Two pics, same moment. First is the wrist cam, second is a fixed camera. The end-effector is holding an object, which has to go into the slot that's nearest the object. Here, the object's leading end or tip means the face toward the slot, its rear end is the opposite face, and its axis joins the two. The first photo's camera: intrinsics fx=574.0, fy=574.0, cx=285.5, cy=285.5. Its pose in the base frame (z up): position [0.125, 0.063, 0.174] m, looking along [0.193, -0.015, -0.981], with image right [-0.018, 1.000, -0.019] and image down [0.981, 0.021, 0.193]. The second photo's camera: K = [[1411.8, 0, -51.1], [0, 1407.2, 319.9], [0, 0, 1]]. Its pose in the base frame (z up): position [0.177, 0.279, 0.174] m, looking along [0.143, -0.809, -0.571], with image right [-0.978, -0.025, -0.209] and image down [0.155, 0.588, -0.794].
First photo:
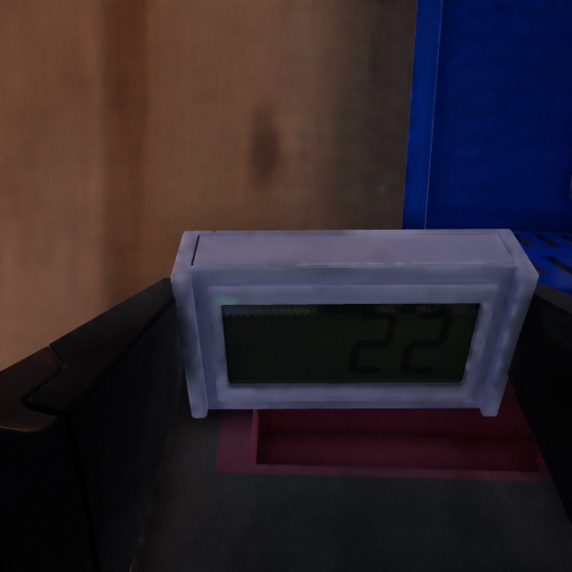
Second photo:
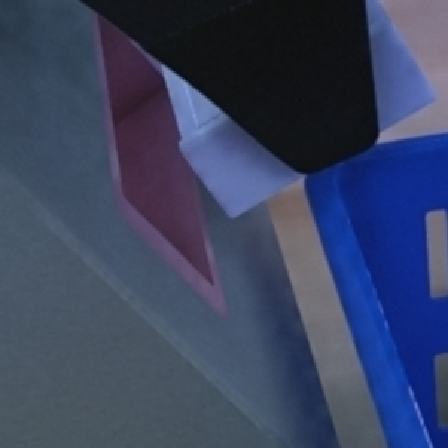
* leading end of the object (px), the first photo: (341, 390)
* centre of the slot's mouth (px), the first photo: (411, 423)
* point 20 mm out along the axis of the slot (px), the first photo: (428, 357)
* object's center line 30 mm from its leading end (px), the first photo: (349, 266)
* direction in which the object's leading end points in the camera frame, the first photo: [0.01, 0.81, 0.58]
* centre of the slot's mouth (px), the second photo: (149, 131)
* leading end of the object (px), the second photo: (178, 93)
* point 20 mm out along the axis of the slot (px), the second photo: (256, 50)
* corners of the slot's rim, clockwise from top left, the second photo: (95, 2), (169, 82), (214, 288), (122, 196)
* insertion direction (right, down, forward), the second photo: [-0.73, 0.54, 0.42]
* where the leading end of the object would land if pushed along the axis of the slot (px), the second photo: (159, 108)
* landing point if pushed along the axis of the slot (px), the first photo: (339, 402)

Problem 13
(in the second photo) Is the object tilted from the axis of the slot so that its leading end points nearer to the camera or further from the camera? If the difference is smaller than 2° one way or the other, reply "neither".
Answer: nearer

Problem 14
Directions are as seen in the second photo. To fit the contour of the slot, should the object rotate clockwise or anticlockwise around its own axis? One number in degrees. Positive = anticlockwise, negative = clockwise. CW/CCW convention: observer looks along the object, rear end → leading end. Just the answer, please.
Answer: -2

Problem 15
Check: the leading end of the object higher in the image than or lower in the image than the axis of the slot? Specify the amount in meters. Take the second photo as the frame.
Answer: higher, 0.0019 m

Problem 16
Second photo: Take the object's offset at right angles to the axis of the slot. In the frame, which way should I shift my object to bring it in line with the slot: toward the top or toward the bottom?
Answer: bottom

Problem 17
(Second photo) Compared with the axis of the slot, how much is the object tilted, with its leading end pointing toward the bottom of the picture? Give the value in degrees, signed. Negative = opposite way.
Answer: -6

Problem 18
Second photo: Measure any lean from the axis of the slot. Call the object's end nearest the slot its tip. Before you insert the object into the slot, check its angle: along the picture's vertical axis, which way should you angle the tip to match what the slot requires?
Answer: Down

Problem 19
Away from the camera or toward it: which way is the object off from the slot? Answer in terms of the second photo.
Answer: away

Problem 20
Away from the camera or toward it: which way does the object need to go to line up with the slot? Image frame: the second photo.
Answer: toward

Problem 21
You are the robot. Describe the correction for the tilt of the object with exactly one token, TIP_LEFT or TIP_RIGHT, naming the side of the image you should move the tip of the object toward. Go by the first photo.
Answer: TIP_LEFT

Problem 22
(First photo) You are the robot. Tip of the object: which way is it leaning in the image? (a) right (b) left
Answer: a
